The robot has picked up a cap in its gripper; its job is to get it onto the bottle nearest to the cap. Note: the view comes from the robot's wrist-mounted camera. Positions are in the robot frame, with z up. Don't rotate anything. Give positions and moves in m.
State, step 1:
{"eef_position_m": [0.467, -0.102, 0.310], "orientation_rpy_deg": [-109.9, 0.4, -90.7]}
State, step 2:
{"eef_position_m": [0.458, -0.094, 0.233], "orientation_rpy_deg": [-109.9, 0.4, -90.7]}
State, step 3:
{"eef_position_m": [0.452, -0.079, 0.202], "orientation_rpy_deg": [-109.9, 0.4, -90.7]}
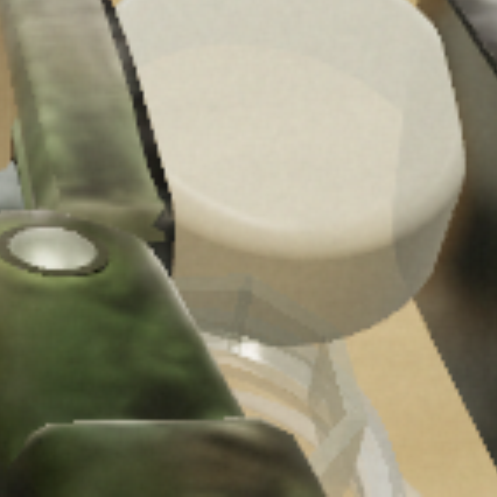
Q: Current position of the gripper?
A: [0.452, -0.079, 0.202]
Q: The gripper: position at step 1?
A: [0.467, -0.102, 0.310]
